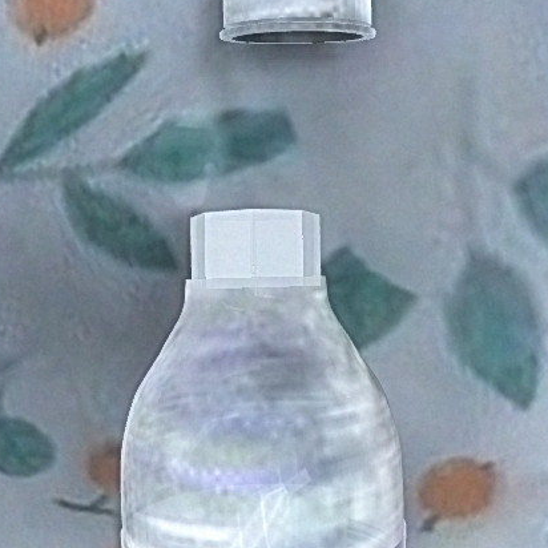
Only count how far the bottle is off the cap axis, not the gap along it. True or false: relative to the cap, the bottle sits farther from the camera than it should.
False
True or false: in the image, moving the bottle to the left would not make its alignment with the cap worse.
False
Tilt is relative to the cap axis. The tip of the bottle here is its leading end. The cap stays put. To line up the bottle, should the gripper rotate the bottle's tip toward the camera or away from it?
Rotate the tip 14° toward the camera.
